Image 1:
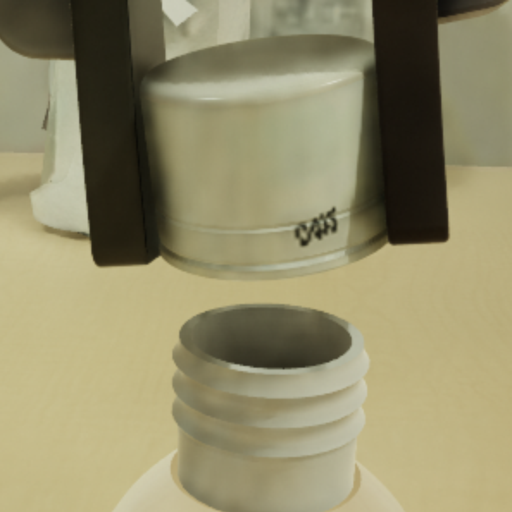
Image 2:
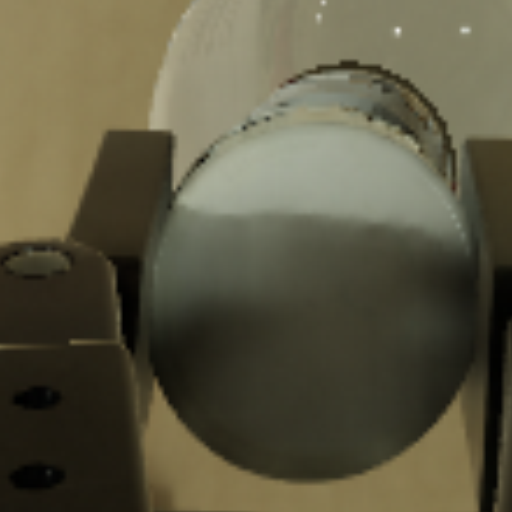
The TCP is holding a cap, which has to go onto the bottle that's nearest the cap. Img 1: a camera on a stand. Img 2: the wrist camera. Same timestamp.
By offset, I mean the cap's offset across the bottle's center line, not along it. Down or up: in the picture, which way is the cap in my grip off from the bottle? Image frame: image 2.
down
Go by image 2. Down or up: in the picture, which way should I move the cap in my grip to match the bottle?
up
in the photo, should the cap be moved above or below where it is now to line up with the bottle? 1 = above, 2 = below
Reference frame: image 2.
1
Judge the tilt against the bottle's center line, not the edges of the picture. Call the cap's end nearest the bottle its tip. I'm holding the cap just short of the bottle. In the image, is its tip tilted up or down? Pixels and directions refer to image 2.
Down
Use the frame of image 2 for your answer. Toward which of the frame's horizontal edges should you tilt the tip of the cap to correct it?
Toward the top edge
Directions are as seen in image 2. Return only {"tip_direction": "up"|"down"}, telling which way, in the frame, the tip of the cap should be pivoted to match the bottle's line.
{"tip_direction": "up"}
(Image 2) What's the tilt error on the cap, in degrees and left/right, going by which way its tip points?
8° left
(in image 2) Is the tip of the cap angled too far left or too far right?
Too far left
